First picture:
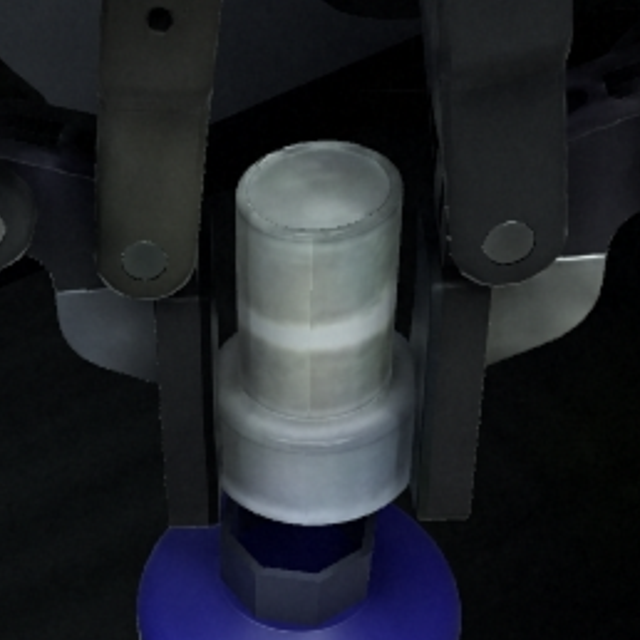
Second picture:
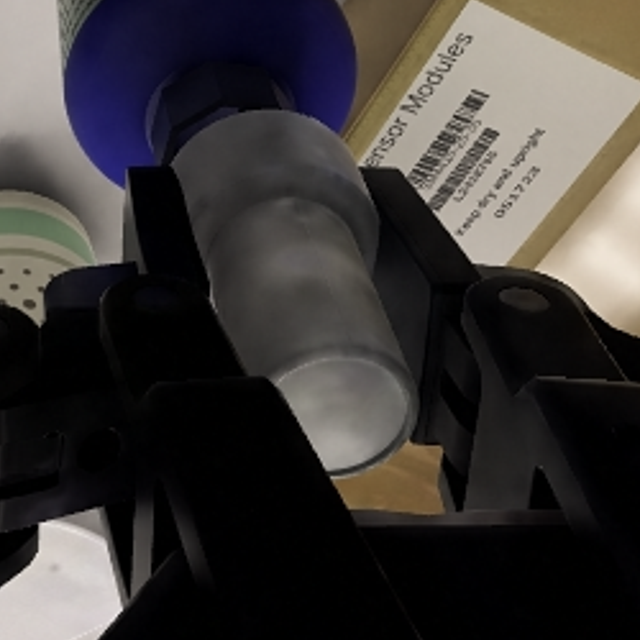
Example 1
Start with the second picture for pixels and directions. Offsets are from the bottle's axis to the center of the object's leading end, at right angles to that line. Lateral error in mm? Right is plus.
2 mm
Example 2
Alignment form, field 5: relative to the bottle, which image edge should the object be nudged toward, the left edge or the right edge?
Left edge
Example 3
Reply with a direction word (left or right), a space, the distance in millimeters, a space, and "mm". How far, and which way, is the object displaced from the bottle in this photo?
right 2 mm
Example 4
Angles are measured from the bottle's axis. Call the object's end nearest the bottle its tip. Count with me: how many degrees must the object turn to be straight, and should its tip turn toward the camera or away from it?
4.3 degrees, toward the camera.
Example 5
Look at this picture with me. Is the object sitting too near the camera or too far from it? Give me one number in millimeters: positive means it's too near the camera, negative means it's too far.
+2 mm
